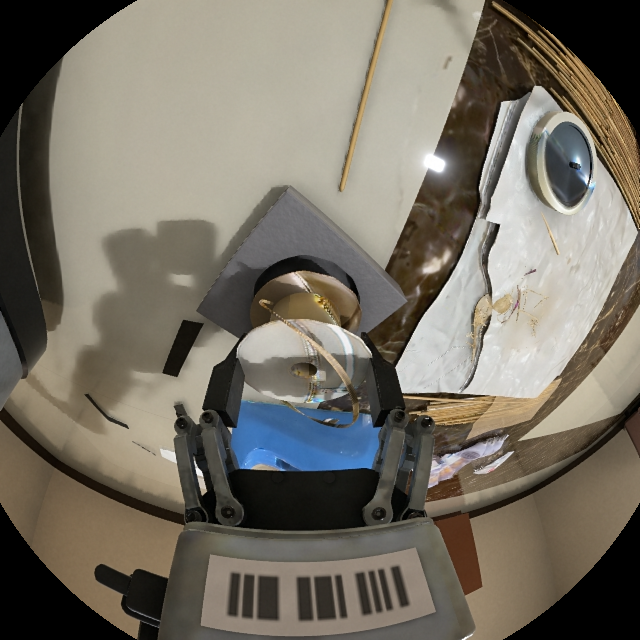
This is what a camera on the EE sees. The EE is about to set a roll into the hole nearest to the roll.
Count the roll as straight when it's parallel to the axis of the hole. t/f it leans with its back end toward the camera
false
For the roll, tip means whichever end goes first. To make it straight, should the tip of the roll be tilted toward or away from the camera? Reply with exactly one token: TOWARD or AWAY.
AWAY
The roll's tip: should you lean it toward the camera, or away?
away
